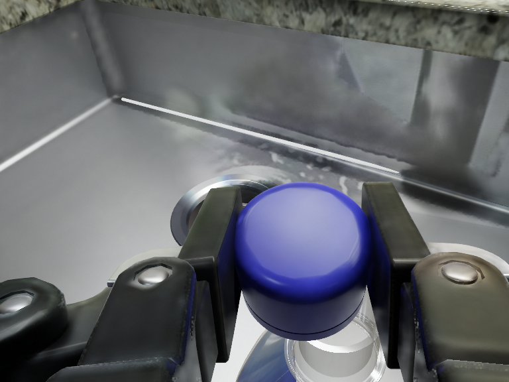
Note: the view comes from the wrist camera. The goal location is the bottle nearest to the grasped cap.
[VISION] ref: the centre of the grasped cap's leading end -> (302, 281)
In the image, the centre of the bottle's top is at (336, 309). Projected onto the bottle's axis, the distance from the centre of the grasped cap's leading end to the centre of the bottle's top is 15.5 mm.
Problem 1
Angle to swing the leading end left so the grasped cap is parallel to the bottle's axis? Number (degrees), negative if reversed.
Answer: -1
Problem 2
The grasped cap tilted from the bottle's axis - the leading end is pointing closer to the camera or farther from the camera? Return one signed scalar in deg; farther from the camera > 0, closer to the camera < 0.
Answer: 8
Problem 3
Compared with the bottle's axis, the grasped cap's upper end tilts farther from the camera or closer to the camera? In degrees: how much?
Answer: Closer, 8°
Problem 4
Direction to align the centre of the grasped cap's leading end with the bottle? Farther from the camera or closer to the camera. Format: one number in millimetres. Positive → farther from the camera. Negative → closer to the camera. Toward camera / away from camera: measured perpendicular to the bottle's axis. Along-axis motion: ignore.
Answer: 2.7
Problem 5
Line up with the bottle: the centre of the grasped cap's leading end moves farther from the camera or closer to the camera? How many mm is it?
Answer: Farther, 2.7 mm
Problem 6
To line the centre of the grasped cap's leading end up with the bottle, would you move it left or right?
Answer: Right
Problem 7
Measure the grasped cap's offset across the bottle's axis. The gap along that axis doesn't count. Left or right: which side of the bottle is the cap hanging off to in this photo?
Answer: left
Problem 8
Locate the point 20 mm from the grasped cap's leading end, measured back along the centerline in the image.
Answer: (300, 235)
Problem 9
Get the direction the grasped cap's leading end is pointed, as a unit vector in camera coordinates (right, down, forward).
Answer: [0.10, 0.65, 0.75]
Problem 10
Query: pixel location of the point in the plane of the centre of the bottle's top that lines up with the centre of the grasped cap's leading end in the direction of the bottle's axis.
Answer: (304, 316)
